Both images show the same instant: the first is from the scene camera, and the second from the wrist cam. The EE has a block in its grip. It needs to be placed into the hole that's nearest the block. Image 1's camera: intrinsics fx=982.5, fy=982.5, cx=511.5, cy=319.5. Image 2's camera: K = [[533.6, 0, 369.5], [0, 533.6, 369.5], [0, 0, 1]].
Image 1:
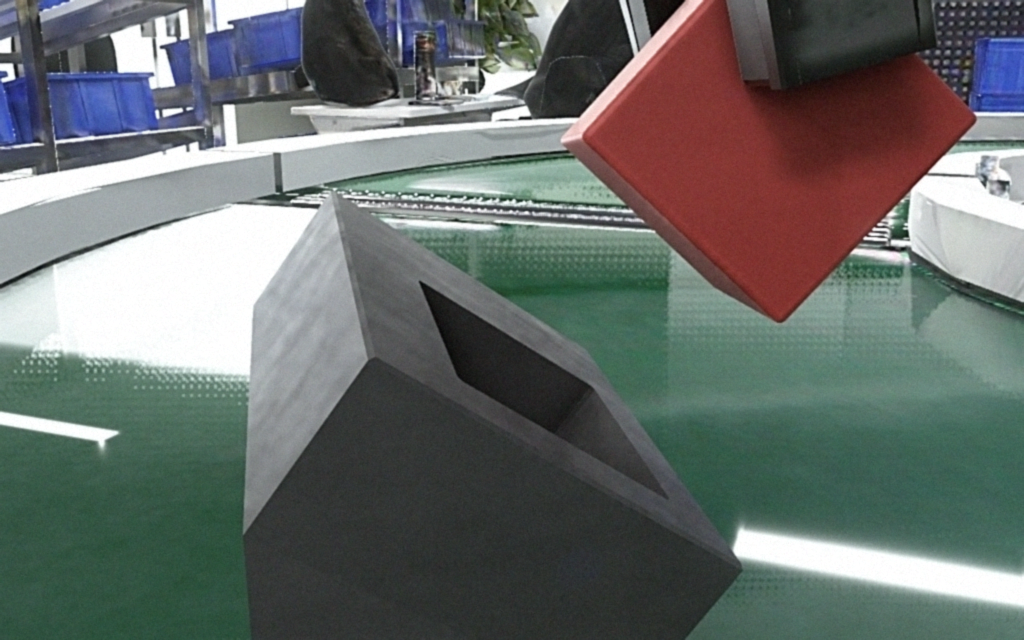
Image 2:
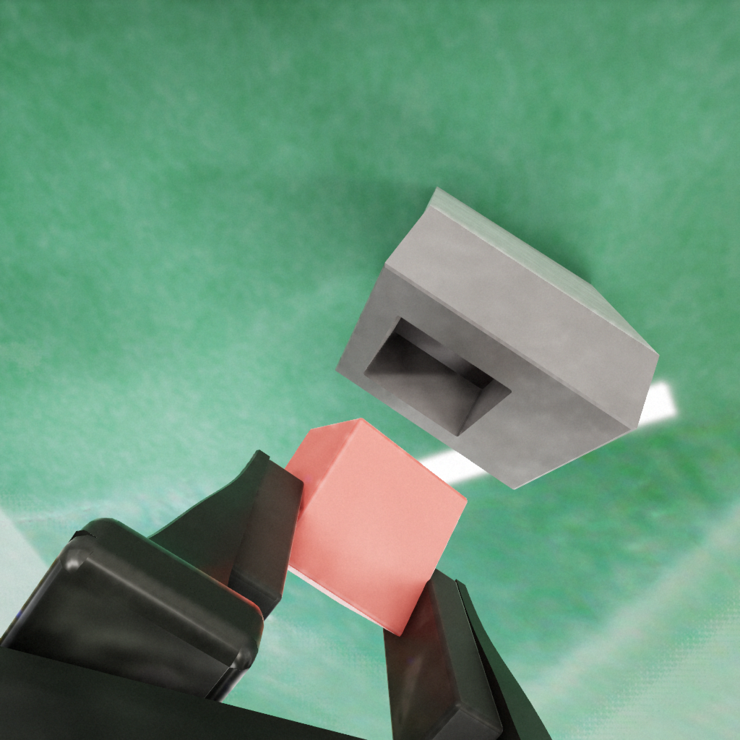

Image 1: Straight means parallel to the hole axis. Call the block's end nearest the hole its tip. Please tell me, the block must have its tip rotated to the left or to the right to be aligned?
To the right.
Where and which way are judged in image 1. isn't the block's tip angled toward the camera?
yes
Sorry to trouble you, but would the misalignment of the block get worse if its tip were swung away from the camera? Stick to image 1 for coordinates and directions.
No
